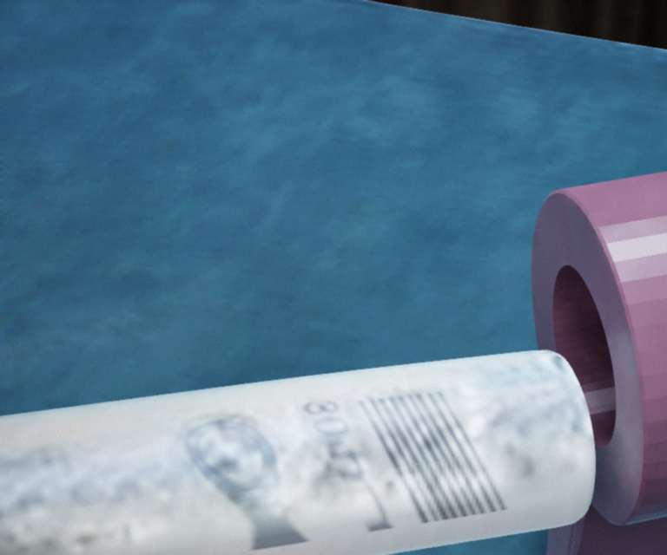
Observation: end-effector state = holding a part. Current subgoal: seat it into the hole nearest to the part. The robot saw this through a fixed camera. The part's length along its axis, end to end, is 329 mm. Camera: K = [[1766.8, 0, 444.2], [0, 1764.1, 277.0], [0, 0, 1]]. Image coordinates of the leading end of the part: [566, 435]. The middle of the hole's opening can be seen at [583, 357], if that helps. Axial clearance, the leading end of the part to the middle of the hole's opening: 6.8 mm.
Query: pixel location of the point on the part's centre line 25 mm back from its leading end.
[447, 451]
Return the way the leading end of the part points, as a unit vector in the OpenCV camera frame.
[0.96, -0.10, 0.28]
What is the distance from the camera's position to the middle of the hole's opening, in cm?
35.9 cm
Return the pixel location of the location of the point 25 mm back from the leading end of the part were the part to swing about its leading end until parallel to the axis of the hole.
[446, 459]
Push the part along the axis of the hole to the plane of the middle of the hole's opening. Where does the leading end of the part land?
[598, 429]
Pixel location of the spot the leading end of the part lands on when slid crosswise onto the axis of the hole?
[551, 363]
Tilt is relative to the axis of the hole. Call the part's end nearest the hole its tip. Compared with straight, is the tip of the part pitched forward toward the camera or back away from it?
The tip is pitched back away from the camera.
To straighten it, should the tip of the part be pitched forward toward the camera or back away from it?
The tip should be pitched forward toward the camera.
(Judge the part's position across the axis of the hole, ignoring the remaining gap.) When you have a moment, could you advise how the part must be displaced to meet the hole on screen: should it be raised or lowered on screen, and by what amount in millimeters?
Raised, 14.7 mm
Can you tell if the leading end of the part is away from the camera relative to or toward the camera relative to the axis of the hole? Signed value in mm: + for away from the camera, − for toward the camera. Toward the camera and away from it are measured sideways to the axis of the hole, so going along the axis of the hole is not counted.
-0.8
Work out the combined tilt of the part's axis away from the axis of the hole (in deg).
5°
